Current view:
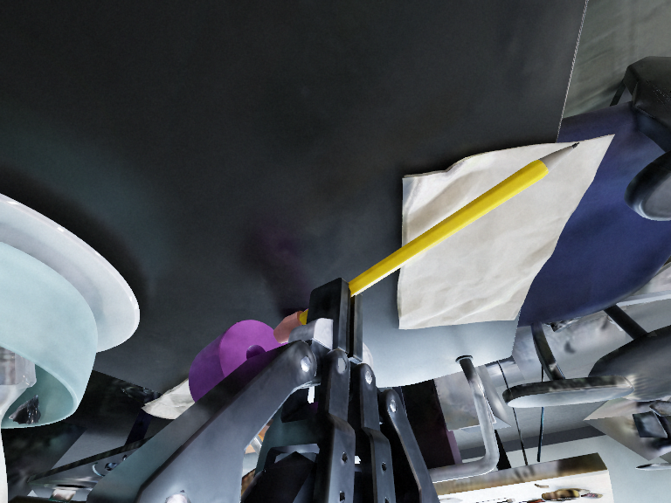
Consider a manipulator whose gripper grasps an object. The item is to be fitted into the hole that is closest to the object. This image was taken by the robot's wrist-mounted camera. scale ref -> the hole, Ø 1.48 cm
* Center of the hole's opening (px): (256, 356)
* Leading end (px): (276, 337)
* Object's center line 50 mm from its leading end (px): (342, 295)
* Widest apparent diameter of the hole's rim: 24 px
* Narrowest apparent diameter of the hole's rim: 20 px
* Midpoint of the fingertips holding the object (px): (337, 291)
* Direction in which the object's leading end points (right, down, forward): [-0.76, 0.55, 0.36]
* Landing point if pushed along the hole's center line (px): (254, 352)
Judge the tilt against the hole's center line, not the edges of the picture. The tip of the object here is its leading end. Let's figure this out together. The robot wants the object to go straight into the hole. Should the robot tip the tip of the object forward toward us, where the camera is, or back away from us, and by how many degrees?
Back away from us, 7.0 degrees.
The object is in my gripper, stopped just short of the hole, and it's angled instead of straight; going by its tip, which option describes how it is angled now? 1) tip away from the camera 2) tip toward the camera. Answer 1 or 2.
2
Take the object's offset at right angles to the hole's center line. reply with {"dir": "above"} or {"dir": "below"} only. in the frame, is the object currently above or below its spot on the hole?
{"dir": "above"}
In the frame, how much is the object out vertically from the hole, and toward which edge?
2.8 mm, toward the top edge
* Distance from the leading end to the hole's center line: 2.8 mm
